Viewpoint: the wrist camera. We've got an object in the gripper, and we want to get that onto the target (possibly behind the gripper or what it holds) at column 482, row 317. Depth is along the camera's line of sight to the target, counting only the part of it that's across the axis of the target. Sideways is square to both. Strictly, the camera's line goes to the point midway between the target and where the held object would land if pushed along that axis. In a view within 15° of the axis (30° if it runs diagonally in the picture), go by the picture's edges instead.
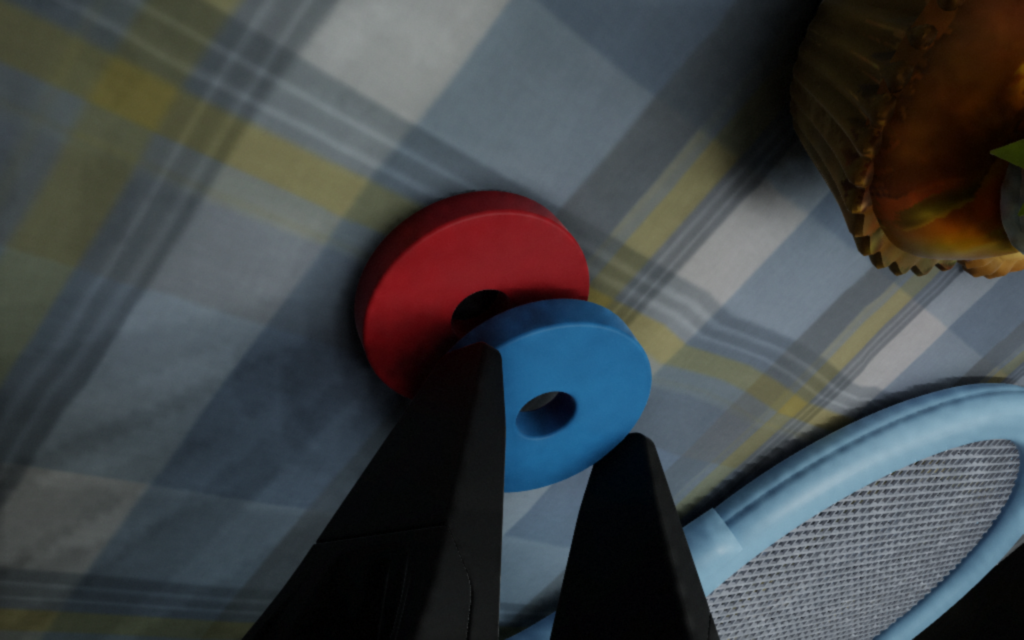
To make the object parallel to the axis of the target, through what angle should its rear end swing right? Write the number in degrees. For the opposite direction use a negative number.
+3

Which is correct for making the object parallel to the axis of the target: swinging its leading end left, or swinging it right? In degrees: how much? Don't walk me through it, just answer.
left, 3°

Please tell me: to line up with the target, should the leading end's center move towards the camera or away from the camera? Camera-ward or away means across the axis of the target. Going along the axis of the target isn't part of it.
towards

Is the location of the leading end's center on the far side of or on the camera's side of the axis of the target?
far side

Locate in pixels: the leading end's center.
(532, 387)

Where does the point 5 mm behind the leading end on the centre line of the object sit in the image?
(541, 405)

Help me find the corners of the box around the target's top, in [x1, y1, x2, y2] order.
[363, 210, 590, 407]

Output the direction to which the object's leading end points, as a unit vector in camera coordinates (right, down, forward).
[-0.32, -0.61, 0.73]

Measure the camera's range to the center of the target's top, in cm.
13.1 cm

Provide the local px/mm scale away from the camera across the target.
4.0

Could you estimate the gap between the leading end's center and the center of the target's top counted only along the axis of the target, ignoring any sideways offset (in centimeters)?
0.50 cm

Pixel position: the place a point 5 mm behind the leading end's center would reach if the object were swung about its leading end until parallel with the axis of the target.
(542, 405)

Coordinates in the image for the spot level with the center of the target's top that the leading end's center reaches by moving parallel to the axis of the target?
(522, 371)

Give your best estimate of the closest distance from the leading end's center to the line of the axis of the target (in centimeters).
1.83 cm
